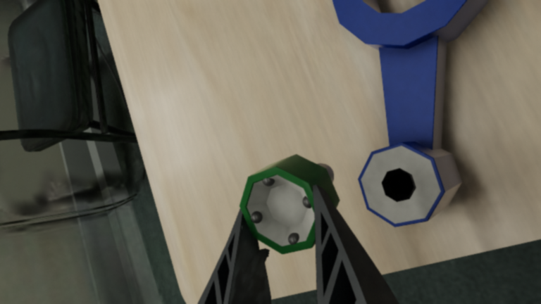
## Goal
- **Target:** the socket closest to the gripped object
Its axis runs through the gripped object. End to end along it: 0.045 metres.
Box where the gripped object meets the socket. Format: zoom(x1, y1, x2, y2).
zoom(230, 50, 470, 290)
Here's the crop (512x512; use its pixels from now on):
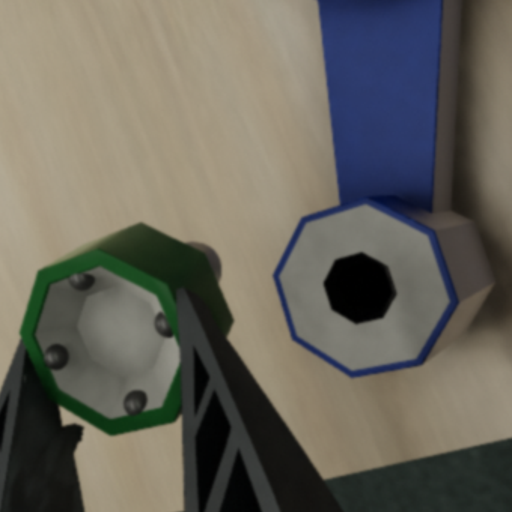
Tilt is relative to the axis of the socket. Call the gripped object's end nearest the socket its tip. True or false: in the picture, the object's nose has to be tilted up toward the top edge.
False
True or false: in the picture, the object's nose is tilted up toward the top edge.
True
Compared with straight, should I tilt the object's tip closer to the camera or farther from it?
Closer to the camera.
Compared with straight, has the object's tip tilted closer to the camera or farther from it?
Farther from the camera.
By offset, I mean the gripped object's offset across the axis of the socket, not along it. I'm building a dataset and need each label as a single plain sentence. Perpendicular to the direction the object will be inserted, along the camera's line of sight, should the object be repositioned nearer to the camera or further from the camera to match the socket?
It should be repositioned nearer to the camera.
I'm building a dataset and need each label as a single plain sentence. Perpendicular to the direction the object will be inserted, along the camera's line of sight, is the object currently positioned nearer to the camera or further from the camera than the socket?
It is positioned further from the camera.
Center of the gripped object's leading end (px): (199, 264)
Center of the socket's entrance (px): (358, 288)
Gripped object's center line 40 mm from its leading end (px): (117, 334)
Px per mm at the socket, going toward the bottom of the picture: 4.8
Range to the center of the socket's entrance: 17.6 cm
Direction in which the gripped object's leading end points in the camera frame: [0.46, -0.24, 0.85]
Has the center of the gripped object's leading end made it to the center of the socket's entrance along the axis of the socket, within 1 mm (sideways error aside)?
No
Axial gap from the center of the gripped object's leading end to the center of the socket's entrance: 21 mm
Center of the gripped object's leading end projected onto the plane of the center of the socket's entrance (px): (244, 256)
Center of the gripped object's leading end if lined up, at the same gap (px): (322, 301)
